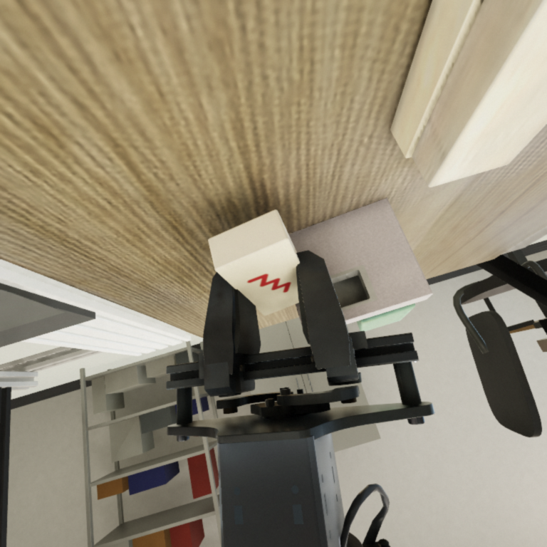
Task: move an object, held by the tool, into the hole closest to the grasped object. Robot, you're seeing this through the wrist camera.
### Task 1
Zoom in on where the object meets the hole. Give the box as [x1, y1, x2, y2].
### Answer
[130, 150, 380, 400]
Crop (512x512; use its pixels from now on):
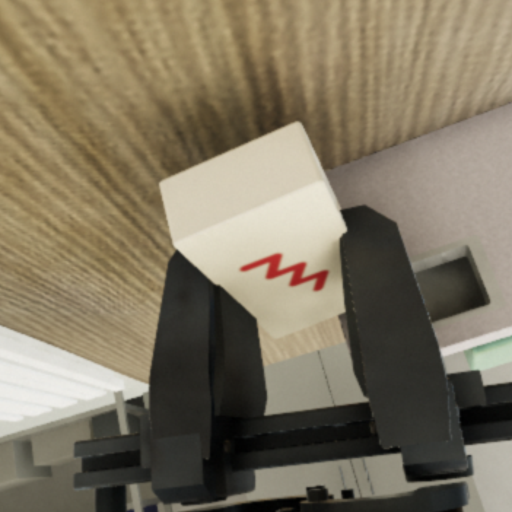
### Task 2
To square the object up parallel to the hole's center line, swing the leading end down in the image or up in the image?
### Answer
Up
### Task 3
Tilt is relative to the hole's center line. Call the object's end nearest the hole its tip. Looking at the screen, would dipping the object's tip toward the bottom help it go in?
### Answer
No
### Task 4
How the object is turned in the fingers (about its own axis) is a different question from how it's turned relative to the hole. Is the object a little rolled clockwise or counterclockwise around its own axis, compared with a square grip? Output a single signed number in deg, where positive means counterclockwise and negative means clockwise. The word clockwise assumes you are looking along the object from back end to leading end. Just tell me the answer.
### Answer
13
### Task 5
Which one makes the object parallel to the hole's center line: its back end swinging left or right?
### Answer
Right
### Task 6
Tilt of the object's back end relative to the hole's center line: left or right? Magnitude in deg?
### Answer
2 deg left
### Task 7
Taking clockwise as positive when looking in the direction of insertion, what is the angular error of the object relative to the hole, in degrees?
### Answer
-4°
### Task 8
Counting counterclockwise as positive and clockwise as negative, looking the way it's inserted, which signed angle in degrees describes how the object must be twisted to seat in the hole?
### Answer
-4°
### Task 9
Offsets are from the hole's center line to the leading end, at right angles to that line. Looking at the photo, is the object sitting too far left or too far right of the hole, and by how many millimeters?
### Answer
Too far left, 26.4 mm
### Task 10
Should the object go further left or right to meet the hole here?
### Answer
right
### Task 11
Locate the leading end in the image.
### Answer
[318, 295]
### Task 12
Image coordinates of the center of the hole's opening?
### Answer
[420, 292]
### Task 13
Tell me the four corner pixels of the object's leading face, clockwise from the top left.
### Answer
[260, 291], [360, 250], [380, 299], [275, 340]
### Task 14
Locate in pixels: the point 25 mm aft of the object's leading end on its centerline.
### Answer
[292, 258]
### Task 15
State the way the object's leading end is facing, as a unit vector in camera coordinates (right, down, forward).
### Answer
[0.27, 0.40, 0.87]
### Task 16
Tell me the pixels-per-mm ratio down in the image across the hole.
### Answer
3.8
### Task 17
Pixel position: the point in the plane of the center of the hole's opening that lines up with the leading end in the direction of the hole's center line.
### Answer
[320, 297]
